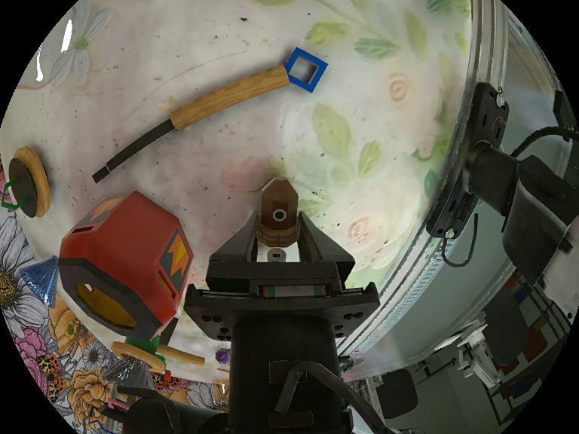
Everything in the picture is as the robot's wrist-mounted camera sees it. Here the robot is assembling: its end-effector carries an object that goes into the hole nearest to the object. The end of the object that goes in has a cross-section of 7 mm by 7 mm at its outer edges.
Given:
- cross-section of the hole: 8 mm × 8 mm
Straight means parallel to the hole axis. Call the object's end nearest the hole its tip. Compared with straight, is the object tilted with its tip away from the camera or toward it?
It's tilted with its tip toward the camera.
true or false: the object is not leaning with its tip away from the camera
true
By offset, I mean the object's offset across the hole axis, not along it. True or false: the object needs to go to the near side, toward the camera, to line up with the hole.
False
